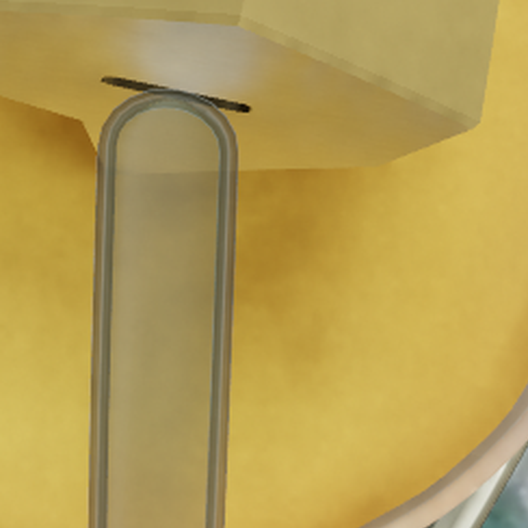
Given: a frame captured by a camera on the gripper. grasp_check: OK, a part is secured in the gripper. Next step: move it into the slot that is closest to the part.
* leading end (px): (170, 89)
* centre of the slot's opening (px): (177, 94)
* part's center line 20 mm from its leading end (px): (161, 348)
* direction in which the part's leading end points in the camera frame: [0.03, -1.00, -0.03]
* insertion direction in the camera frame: [0.18, -0.98, -0.05]

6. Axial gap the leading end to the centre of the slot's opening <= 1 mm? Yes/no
yes
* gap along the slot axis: 0.3 mm
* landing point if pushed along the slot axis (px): (171, 86)
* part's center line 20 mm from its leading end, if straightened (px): (122, 344)
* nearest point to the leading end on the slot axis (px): (176, 97)

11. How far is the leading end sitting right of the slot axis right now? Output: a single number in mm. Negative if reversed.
-0.6

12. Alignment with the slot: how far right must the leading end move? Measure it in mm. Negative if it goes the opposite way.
0.6

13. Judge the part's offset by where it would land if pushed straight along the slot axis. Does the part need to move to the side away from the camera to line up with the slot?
Yes

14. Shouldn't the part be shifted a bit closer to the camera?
No

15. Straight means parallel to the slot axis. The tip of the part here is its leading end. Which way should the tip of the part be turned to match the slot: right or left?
Right

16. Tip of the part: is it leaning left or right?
Left.
